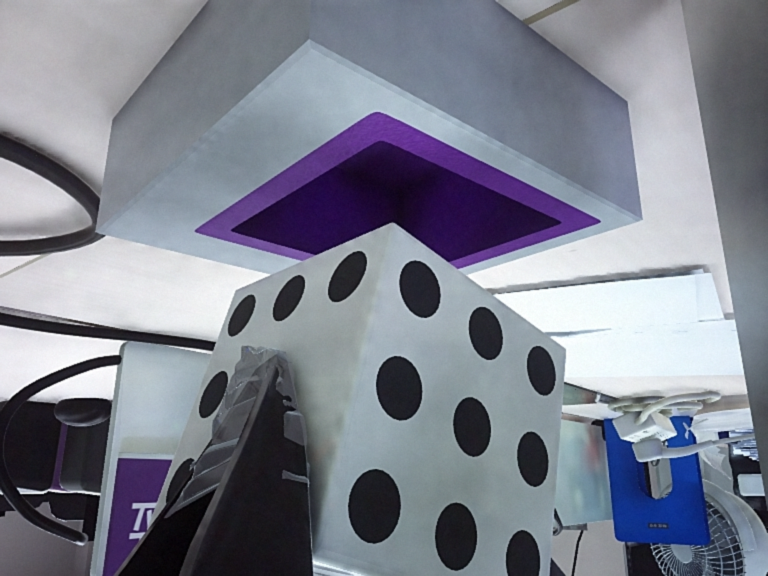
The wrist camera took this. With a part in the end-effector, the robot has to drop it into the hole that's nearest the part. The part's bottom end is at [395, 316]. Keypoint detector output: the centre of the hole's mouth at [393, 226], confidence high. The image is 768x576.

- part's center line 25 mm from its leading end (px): [373, 418]
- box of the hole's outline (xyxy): [228, 138, 564, 278]
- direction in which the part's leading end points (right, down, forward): [0.21, -0.86, 0.46]
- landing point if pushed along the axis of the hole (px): [395, 218]
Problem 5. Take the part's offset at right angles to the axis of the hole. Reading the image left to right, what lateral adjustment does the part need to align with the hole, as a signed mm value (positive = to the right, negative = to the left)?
-0.6 mm
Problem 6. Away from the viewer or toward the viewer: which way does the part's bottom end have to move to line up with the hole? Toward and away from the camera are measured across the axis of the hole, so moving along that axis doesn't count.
away
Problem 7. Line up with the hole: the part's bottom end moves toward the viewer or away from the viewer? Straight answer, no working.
away
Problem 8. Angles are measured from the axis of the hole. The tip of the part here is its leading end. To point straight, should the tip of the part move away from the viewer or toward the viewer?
toward
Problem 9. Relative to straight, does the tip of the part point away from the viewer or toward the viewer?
away
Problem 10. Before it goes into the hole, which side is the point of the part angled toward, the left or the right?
It's angled toward the right.
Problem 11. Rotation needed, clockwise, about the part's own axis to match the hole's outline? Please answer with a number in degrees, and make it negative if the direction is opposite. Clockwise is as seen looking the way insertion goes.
-1
